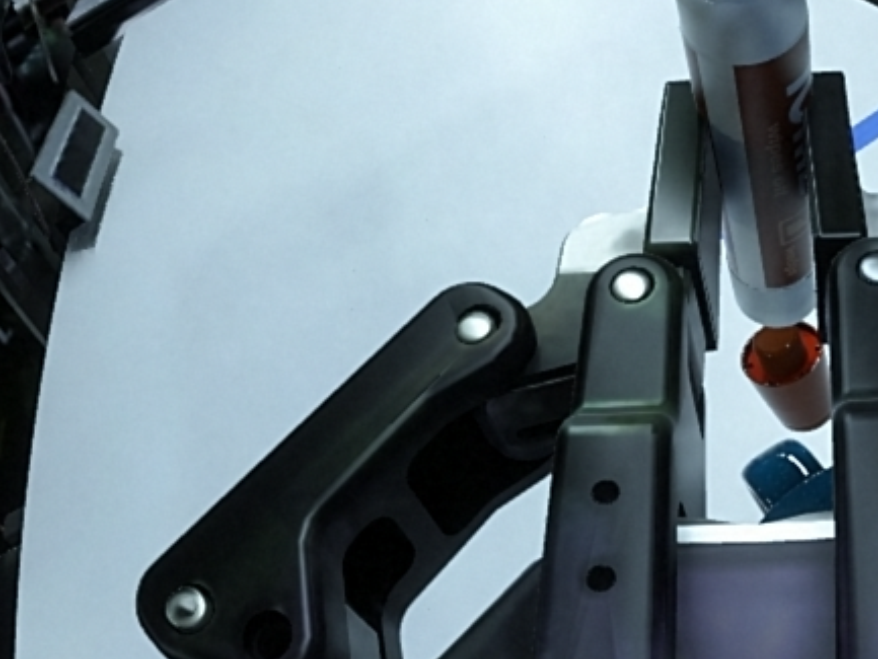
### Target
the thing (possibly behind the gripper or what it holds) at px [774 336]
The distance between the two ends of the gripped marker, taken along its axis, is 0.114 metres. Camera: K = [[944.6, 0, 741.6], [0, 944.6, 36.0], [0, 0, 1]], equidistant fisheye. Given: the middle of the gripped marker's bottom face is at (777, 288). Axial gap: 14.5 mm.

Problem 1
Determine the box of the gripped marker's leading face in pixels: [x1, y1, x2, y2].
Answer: [733, 249, 822, 328]
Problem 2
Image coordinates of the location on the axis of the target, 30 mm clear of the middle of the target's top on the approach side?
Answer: (732, 241)
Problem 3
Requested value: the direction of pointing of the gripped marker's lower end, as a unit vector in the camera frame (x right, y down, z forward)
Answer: [0.09, 0.67, 0.74]
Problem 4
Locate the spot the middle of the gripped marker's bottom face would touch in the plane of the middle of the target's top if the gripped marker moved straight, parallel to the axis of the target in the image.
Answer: (796, 332)
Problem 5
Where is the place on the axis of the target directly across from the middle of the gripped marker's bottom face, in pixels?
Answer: (754, 292)
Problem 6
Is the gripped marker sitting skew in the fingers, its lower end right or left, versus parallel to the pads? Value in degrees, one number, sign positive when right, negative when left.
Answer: 0
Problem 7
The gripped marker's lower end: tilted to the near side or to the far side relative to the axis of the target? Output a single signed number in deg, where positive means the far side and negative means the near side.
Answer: 19
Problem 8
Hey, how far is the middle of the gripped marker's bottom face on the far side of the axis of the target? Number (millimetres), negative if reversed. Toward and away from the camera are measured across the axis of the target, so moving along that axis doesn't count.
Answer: -1.4
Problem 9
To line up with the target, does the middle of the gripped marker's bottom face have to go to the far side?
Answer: yes
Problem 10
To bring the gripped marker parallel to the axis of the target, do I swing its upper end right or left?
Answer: left
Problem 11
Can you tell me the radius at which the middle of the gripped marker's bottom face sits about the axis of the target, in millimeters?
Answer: 4.9 mm
